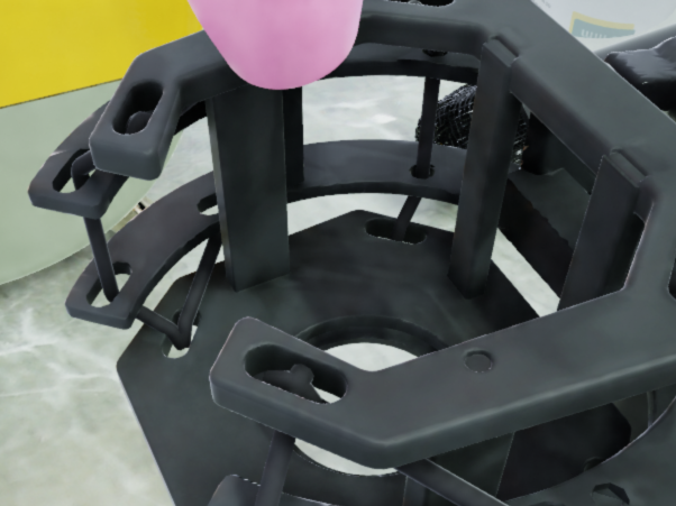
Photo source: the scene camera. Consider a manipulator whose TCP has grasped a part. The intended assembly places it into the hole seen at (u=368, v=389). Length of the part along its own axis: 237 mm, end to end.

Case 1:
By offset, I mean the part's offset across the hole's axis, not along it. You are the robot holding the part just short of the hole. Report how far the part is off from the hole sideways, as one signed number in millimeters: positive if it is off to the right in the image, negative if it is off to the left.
-10 mm
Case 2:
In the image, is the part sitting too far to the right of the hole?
No
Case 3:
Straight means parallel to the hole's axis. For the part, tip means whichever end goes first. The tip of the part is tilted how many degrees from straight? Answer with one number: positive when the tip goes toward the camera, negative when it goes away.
-11°
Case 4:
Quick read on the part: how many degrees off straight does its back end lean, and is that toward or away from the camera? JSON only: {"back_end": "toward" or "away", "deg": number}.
{"back_end": "toward", "deg": 11}
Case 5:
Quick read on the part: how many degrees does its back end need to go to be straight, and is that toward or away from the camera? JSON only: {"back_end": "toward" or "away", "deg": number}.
{"back_end": "away", "deg": 11}
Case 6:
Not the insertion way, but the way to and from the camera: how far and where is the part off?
13 mm too far from the camera
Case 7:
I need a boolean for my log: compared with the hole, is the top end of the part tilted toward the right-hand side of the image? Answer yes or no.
no
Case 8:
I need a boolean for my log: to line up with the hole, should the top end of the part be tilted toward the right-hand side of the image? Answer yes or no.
yes
